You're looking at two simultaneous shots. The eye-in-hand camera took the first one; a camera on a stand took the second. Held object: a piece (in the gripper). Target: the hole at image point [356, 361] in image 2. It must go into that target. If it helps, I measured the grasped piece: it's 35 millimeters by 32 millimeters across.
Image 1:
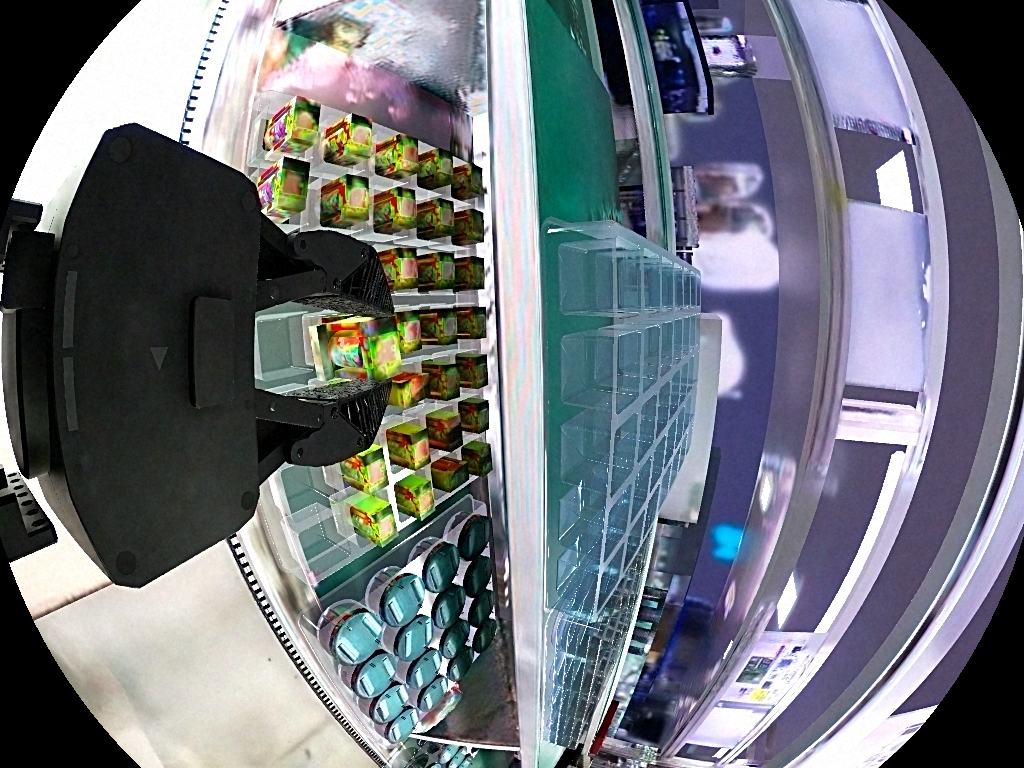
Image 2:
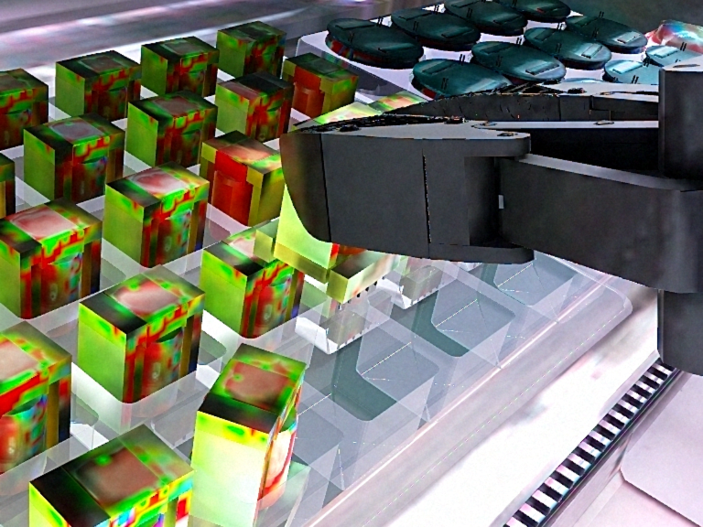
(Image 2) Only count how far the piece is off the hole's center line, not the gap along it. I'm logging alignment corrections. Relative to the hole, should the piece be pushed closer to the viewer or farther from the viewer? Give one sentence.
It should be pushed closer to the viewer.
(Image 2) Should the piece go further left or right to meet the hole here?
right
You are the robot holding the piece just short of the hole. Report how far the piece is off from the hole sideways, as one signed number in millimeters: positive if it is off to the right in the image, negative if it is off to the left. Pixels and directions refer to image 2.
-16 mm
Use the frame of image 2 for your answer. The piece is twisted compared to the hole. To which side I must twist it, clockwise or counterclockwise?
Clockwise
